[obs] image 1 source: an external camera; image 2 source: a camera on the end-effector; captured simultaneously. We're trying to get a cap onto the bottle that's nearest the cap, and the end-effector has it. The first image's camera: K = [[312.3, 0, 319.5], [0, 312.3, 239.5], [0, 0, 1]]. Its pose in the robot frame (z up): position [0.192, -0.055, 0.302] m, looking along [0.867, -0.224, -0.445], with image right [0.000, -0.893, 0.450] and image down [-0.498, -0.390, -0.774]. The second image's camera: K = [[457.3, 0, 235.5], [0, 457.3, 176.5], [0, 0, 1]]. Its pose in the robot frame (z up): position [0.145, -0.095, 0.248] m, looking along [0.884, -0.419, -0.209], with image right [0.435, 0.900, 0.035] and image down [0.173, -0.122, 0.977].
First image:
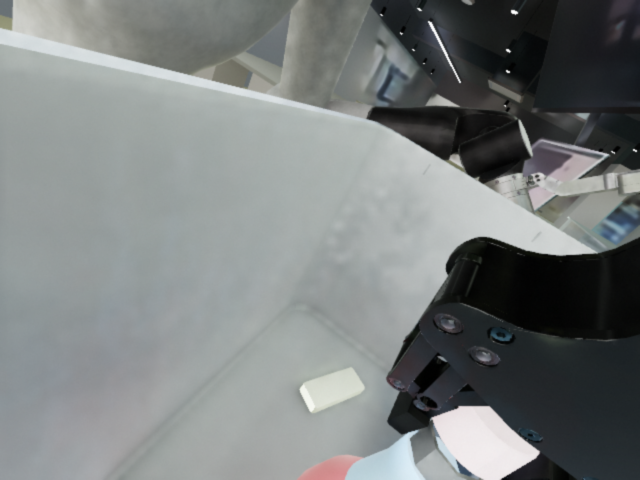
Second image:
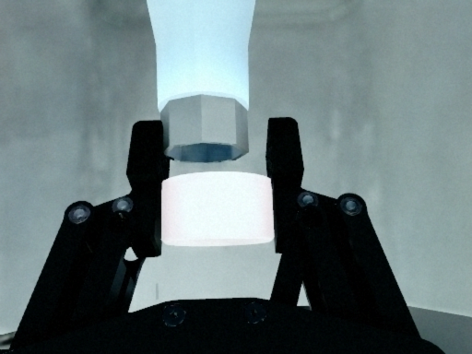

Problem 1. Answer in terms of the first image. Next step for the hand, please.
Shift the cap 1.8 mm down in the image and 3.3 mm farther from the camera. Then slide it straight on.
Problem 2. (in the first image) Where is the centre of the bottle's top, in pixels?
[458, 445]
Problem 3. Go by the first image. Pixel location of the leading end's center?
[466, 430]
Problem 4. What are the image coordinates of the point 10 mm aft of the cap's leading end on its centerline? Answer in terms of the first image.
[486, 416]
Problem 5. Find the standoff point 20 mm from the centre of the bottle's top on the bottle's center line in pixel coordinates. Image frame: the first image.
[496, 416]
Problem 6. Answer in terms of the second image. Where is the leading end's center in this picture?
[217, 183]
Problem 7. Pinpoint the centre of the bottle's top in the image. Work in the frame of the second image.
[204, 153]
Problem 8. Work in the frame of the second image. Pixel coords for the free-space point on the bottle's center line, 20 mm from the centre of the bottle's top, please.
[206, 224]
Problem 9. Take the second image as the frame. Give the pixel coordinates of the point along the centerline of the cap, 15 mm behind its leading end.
[218, 239]
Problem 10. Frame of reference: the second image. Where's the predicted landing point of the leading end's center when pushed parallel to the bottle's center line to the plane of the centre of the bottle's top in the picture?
[216, 151]
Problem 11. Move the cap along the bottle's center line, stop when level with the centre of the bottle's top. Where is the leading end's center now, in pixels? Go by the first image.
[450, 443]
